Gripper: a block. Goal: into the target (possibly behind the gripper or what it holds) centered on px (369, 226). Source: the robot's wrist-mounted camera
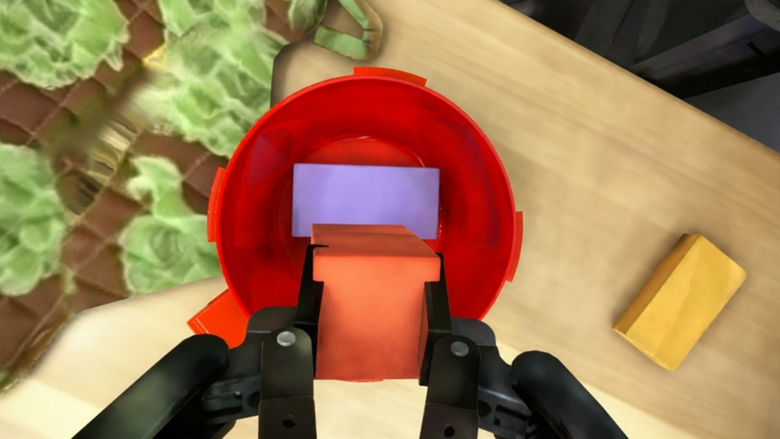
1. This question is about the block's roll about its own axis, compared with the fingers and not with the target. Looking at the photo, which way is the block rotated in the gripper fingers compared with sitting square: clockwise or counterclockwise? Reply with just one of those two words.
counterclockwise
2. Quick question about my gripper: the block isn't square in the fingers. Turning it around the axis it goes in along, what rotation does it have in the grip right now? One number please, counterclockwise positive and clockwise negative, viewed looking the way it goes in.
2°
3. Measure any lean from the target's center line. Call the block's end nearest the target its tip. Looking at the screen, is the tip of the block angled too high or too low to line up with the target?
Too high
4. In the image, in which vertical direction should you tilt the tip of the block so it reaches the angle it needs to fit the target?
Down
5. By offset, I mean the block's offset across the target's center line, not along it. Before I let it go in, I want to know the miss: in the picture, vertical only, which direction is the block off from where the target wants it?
Down
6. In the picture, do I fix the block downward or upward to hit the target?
Fix it upward in the picture.
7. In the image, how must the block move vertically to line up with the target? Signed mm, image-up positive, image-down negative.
+14.8 mm
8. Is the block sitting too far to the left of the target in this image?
Yes
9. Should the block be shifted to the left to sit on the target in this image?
No
